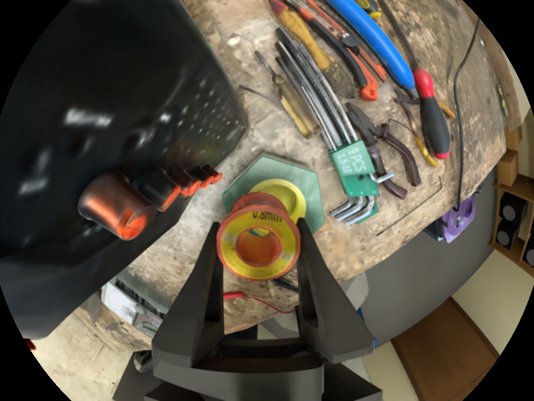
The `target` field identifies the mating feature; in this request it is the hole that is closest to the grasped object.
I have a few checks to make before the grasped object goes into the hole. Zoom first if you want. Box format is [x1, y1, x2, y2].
[190, 150, 330, 290]
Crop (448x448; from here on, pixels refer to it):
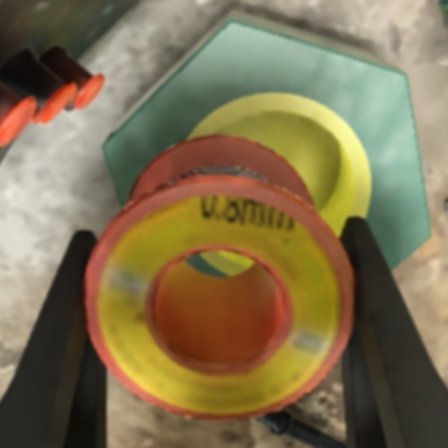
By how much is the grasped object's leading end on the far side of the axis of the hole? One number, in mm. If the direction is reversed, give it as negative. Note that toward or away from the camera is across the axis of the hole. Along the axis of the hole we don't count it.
-2
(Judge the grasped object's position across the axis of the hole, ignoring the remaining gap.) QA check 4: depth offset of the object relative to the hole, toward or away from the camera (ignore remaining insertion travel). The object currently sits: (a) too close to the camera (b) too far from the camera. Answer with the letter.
a
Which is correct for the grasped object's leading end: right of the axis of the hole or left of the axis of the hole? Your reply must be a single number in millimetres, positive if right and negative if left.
-14
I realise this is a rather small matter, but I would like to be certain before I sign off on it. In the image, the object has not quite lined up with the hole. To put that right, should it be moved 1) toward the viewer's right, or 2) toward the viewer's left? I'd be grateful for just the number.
1
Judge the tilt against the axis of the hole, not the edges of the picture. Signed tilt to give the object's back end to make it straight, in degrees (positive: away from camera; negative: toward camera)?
+6°
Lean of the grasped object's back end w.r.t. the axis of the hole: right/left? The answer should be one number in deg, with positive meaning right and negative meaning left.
1
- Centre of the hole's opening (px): (273, 194)
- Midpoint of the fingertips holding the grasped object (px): (218, 235)
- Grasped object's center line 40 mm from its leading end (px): (215, 303)
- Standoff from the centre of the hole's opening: 29 mm
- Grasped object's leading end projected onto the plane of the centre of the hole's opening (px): (224, 190)
